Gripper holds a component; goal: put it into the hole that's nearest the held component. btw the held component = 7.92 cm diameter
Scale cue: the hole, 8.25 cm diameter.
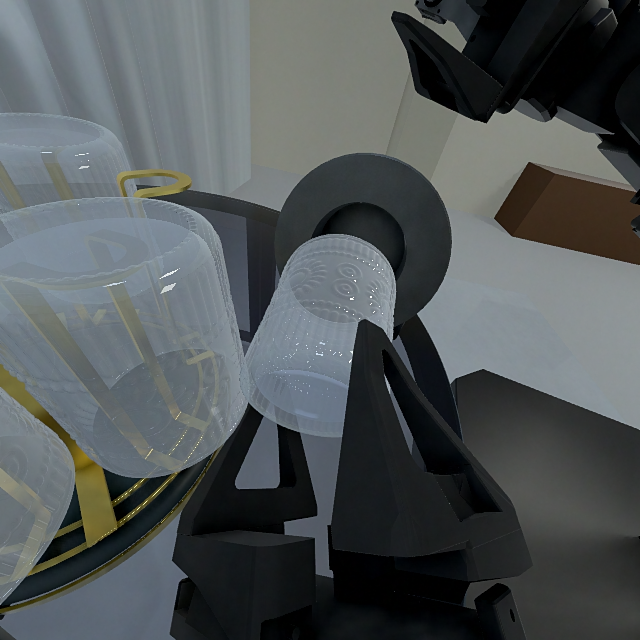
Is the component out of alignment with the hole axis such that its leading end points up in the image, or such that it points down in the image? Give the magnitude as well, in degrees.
Up, 19 degrees
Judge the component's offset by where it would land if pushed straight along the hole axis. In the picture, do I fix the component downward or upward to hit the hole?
Fix it upward in the picture.
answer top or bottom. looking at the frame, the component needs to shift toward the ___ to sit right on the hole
top
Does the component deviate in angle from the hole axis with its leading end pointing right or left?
Left
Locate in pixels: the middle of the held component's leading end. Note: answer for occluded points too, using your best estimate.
[338, 285]
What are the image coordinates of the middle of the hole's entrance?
[355, 255]
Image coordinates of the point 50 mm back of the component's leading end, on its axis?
[326, 334]
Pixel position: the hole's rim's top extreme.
[358, 201]
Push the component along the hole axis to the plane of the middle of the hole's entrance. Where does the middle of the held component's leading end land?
[348, 270]
